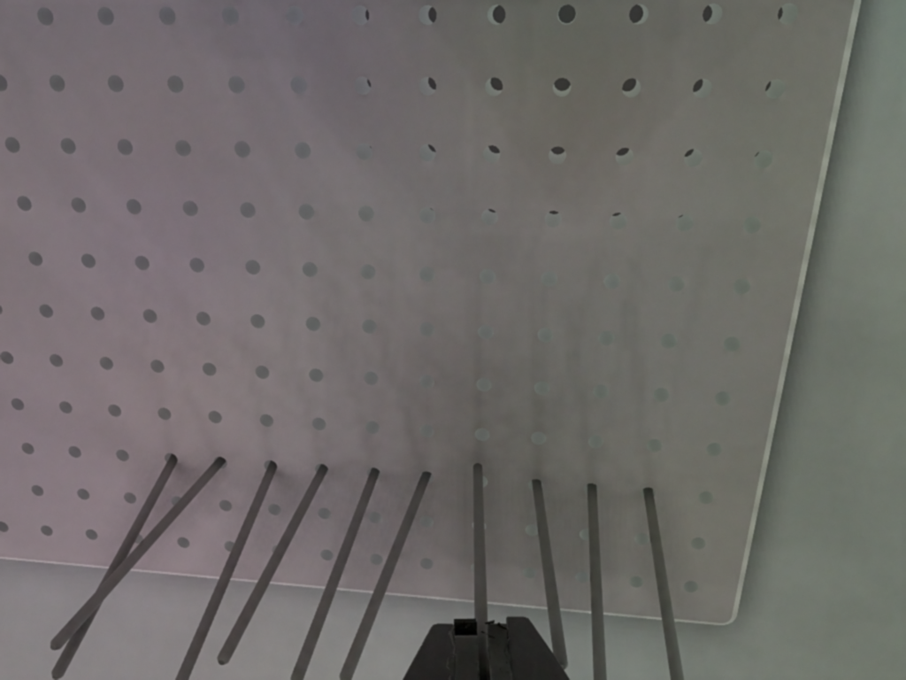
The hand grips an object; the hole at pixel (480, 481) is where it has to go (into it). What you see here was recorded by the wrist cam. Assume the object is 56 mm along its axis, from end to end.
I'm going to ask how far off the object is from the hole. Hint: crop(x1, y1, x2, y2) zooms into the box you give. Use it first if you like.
crop(390, 380, 580, 570)
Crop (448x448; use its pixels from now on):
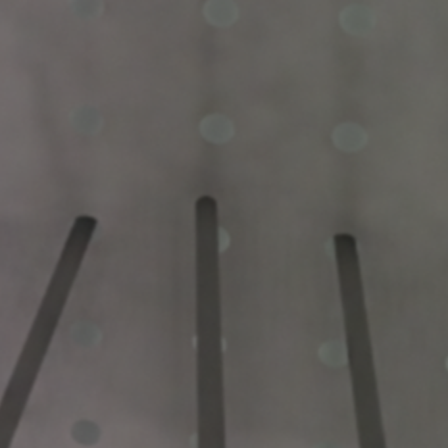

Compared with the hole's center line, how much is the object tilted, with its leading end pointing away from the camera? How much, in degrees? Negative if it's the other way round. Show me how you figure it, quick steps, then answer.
If it were straight, the object would be seen about 33° from end-on
It's seen about 28° from end-on
Its rear end leans 33 - 28 = 5° toward the camera, so its leading end points away from the camera
=> 5

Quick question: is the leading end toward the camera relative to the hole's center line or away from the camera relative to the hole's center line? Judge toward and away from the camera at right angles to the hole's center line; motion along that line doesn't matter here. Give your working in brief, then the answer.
Leading end at (206, 202), hole at (212, 238)
Gap along the axis ≈ 0.8 mm
Pushed straight in, it lands at (207, 196)
Its miss has a component of 40.5 px toward the camera
Scale that way ≈ 11.08 px/mm
Offset = 40.5 / 11.08 = 3.7 mm
=> toward

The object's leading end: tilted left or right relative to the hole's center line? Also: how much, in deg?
left, 6 degrees
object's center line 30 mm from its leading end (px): (211, 434)
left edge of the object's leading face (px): (194, 200)
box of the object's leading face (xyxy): [194, 192, 217, 212]
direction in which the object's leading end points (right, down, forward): [0.02, -0.32, 0.95]
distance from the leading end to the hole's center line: 3.8 mm
